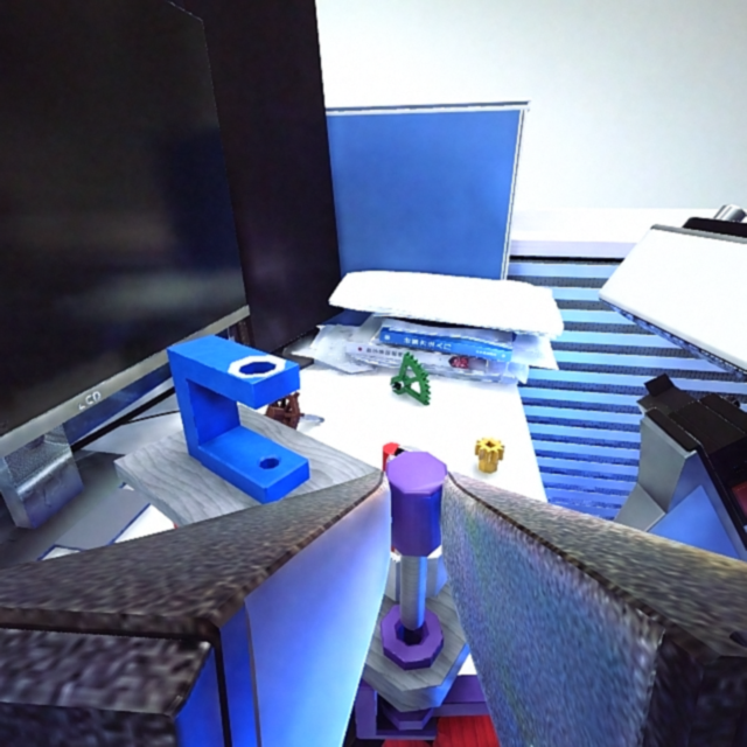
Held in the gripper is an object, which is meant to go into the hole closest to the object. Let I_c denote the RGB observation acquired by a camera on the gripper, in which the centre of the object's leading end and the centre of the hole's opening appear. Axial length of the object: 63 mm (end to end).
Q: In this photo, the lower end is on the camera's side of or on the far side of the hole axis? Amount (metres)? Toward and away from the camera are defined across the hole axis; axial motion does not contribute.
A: 0.0006 m to the far side
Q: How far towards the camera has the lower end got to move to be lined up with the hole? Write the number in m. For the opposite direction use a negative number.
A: 0.0006
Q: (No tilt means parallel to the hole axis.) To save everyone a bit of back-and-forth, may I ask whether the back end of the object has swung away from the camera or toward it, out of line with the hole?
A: Toward
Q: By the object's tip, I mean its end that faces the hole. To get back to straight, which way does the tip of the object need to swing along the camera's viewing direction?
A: Toward the camera
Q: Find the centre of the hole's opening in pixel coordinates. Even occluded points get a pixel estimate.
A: [411, 629]
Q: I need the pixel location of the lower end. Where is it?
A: [411, 623]
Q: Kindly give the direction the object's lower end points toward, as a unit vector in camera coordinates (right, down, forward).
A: [0.03, 0.85, 0.53]
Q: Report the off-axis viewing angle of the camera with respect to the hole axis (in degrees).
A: 35
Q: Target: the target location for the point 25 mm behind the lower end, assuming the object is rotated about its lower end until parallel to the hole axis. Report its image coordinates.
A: [414, 562]
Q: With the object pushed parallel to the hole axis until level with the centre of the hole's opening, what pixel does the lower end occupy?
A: [411, 628]
